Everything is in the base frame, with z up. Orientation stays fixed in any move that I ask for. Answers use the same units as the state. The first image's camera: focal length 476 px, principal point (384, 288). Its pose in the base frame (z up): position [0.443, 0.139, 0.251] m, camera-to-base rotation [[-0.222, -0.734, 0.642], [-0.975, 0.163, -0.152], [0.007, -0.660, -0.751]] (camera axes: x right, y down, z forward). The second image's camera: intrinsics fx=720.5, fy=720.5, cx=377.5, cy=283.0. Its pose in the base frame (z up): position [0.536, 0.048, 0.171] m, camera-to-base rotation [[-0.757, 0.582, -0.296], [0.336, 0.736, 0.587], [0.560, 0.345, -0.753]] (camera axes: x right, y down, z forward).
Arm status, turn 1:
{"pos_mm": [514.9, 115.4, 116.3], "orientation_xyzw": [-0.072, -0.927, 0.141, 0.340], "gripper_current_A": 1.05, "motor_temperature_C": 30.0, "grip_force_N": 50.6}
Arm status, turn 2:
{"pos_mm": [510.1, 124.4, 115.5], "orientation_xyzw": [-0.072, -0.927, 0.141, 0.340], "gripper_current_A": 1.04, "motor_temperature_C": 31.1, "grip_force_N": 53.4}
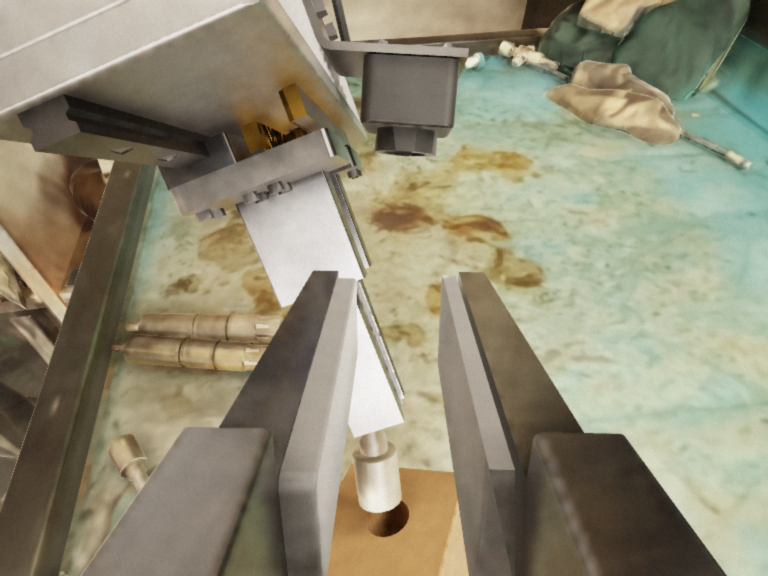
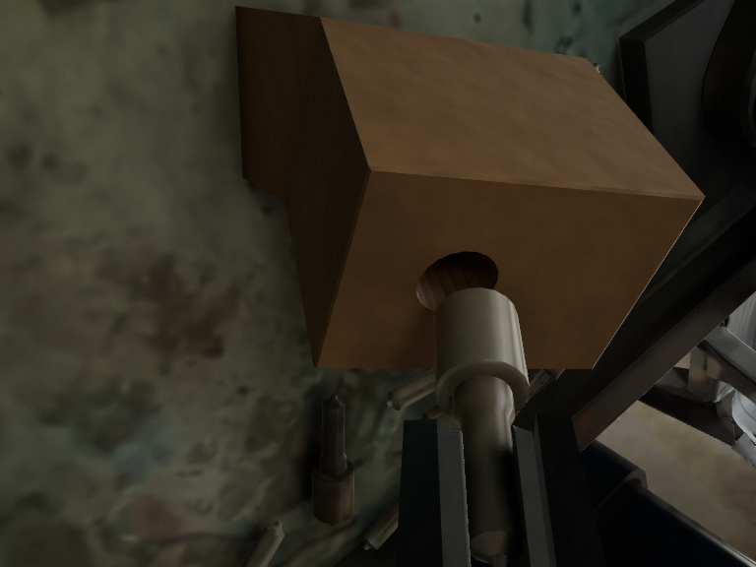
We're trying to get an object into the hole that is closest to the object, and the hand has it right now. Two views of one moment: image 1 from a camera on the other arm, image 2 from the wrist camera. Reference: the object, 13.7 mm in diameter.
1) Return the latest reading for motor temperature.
31.1 C
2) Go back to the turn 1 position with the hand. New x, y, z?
[514.9, 115.4, 116.3]
